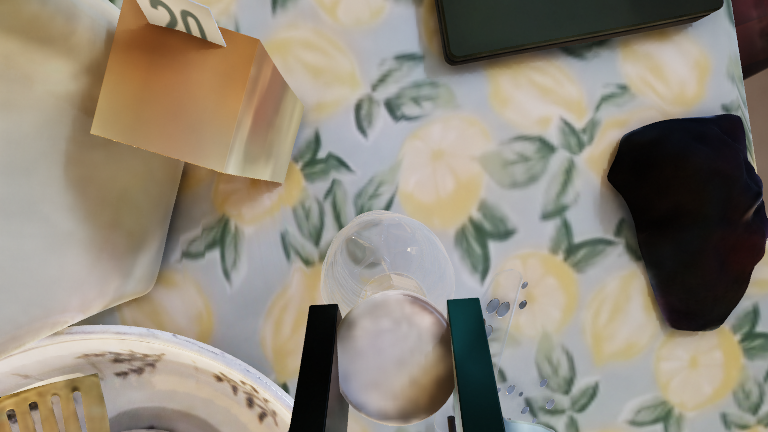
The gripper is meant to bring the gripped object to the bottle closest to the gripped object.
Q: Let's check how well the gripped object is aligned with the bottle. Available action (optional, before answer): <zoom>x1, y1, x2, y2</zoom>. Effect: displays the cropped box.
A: <zoom>270, 220, 480, 430</zoom>
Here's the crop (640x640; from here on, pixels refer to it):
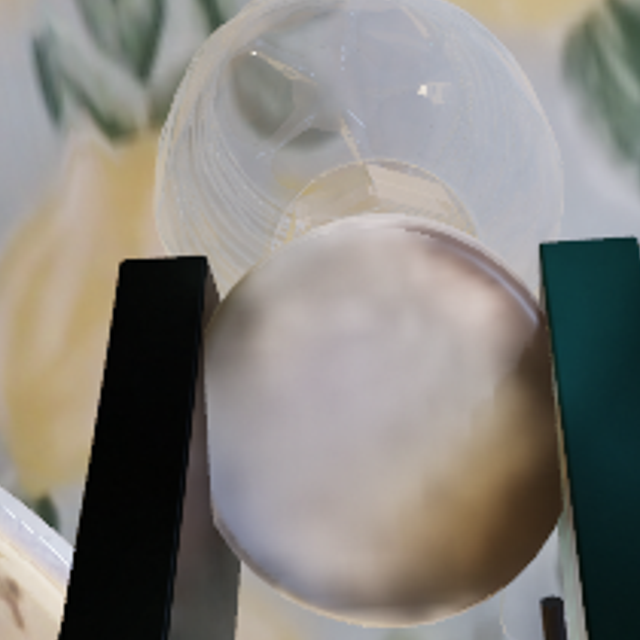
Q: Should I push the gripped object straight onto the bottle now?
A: No. Swing the gripped object's rear end 5° to the right and 11° further from the camera, pivoting on its leading end. Shift the gripped object 1.5 mm to the right. Then push it straight on.
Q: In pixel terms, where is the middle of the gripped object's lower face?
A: (390, 387)
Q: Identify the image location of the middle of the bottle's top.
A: (384, 290)
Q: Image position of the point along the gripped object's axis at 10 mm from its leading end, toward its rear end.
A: (382, 413)
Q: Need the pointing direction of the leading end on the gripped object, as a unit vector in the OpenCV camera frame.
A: [0.09, 0.12, 0.99]
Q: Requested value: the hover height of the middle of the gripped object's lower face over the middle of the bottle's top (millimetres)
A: 29.2 mm
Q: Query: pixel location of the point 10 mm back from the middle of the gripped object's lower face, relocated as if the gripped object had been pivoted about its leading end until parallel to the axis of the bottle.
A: (400, 436)
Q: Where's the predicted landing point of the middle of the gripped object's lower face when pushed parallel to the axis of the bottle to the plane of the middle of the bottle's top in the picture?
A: (368, 286)
